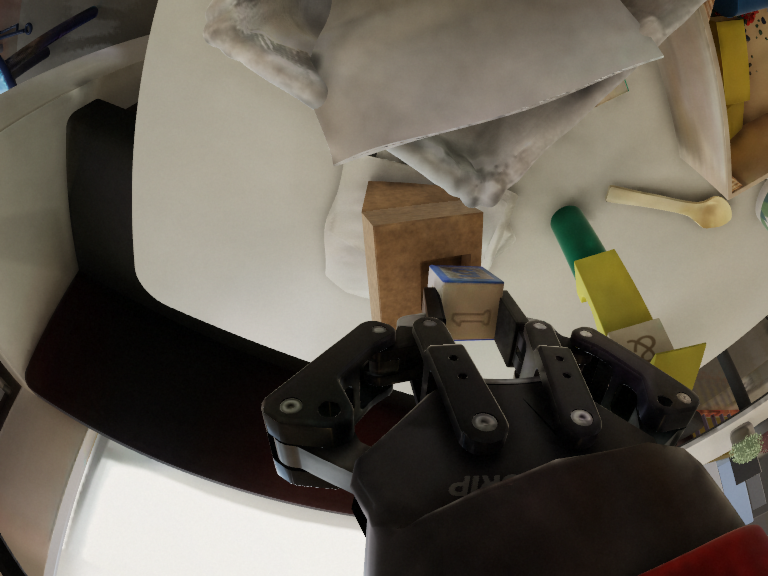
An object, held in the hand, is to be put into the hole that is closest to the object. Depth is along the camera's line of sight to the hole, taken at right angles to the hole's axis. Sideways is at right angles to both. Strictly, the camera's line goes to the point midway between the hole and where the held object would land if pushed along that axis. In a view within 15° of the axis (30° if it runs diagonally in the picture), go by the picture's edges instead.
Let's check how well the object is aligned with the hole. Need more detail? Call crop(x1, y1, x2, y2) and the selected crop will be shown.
crop(390, 210, 510, 330)
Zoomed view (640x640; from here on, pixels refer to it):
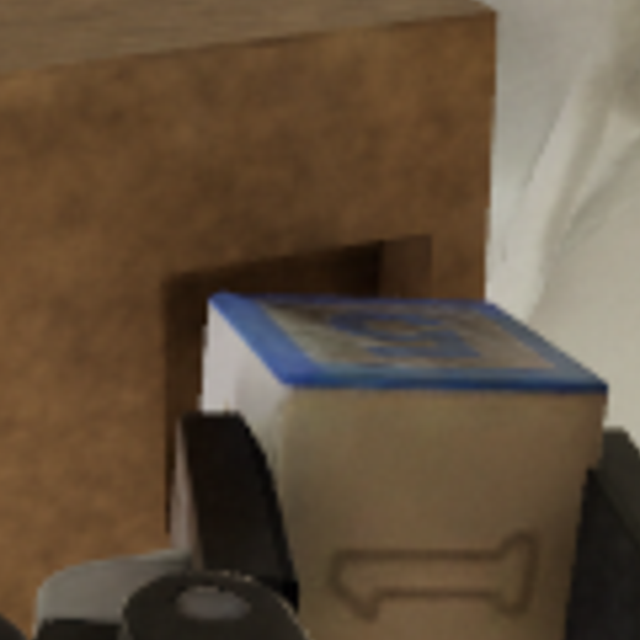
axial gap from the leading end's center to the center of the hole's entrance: 15 mm
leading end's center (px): (340, 438)
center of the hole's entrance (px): (299, 386)
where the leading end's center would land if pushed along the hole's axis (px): (282, 376)
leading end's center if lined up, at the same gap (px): (357, 448)
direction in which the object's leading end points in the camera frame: [-0.09, -0.30, 0.95]

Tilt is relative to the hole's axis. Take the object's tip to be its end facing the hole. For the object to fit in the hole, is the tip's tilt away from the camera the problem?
Yes

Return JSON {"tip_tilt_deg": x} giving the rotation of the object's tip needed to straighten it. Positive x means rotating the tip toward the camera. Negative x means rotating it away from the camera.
{"tip_tilt_deg": 13.8}
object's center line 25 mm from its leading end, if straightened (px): (455, 562)

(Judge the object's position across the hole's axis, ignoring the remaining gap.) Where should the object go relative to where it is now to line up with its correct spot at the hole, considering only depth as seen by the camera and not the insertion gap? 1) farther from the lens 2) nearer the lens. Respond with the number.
1

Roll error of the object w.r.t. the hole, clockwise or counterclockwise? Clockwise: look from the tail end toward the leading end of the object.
clockwise

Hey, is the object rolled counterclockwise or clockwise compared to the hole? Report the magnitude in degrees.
clockwise, 8.1°

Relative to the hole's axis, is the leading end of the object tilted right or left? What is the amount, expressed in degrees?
right, 0.6°
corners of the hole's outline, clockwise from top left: (161, 276), (432, 232), (419, 483), (166, 537)
